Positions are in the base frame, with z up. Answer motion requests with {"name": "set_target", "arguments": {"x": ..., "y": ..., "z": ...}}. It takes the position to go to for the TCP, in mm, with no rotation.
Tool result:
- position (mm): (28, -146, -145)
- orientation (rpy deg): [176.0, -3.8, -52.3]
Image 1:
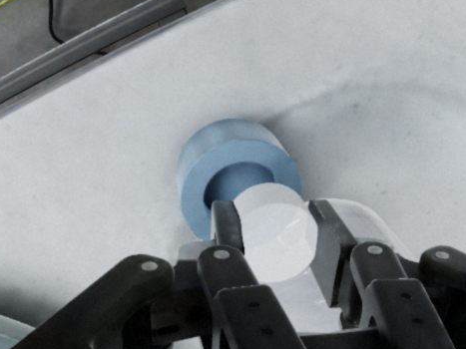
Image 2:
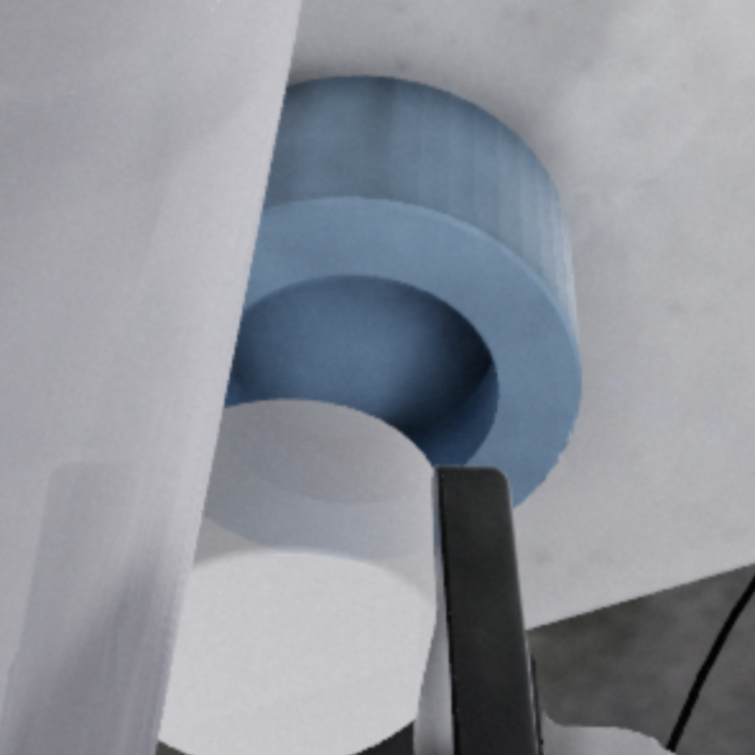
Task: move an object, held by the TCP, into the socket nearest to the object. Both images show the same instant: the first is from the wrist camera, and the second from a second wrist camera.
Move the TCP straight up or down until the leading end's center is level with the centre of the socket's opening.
{"name": "set_target", "arguments": {"x": 28, "y": -146, "z": -164}}
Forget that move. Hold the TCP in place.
{"name": "set_target", "arguments": {"x": 28, "y": -146, "z": -145}}
